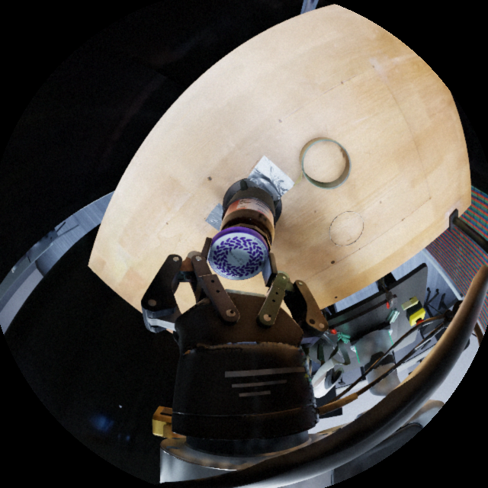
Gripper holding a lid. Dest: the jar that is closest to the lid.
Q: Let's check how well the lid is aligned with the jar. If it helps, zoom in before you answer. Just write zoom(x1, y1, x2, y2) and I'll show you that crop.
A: zoom(160, 200, 290, 330)
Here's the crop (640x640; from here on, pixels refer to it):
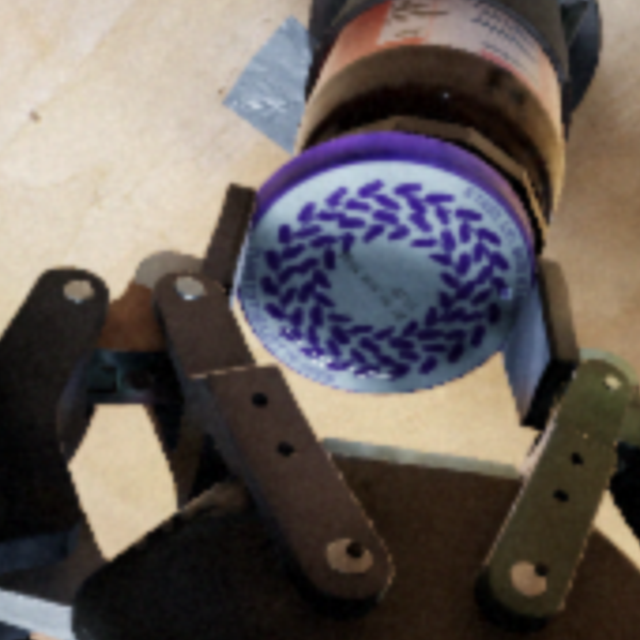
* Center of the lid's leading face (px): (384, 264)
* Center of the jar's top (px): (413, 245)
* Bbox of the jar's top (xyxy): [287, 130, 544, 342]
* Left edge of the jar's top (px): (285, 218)
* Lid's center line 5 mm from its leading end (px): (385, 277)
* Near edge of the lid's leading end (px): (409, 132)
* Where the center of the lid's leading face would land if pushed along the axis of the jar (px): (389, 243)
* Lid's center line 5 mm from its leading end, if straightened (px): (381, 277)
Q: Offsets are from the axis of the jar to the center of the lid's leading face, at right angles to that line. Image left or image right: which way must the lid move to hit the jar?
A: Image right
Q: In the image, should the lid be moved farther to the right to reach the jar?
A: Yes
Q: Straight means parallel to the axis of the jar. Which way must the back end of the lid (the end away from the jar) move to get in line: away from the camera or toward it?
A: Away from the camera
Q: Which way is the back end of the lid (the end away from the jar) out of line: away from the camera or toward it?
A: Toward it
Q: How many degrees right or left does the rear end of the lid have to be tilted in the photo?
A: 8° left.
